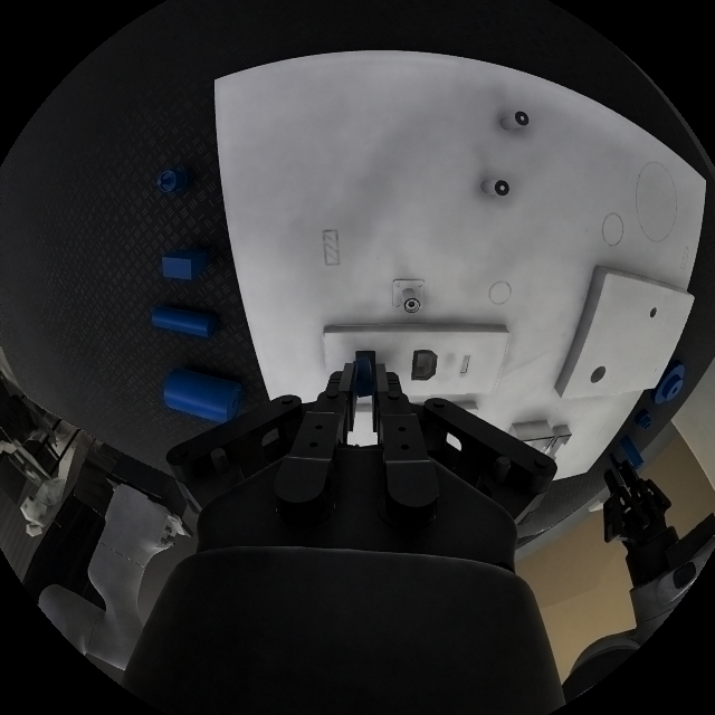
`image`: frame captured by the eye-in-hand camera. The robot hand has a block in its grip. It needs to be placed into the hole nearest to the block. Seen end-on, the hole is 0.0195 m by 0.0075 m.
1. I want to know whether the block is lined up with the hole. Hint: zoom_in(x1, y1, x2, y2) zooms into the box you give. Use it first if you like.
zoom_in(310, 300, 430, 420)
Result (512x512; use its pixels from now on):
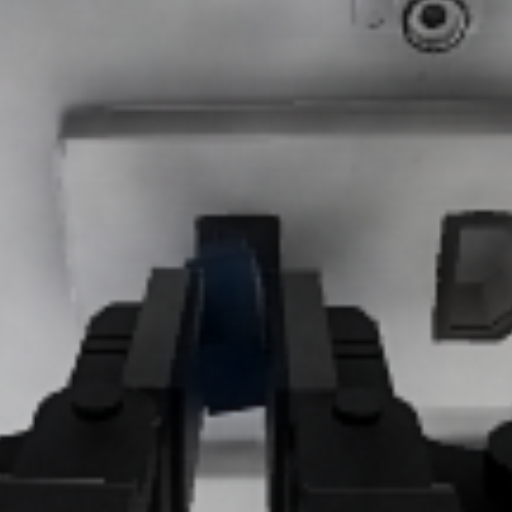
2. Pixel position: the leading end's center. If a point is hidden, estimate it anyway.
(236, 298)
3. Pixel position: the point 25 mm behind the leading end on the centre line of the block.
(233, 373)
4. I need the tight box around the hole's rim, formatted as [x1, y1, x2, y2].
[212, 229, 265, 336]
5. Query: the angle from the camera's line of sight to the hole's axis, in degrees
36.5 degrees
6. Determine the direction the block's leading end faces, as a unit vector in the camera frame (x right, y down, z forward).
[0.04, -0.33, 0.94]
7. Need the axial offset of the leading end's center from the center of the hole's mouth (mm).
3 mm
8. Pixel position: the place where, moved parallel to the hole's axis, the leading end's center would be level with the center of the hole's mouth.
(236, 285)
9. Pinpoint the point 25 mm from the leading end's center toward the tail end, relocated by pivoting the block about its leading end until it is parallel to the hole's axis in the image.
(231, 415)
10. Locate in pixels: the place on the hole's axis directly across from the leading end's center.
(239, 297)
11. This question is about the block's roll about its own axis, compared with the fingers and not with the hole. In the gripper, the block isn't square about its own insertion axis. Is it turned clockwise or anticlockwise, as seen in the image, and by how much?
anticlockwise, 13.2°
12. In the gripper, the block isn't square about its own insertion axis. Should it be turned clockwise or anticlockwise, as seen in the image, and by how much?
clockwise, 13.2°
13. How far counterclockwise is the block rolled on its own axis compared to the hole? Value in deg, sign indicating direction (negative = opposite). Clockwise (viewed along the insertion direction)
11.3
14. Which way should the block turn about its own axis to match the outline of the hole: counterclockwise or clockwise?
clockwise
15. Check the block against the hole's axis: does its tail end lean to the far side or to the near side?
near side
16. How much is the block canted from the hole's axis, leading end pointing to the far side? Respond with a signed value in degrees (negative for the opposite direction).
15.1
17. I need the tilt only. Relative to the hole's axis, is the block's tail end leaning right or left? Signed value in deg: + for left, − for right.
0.0
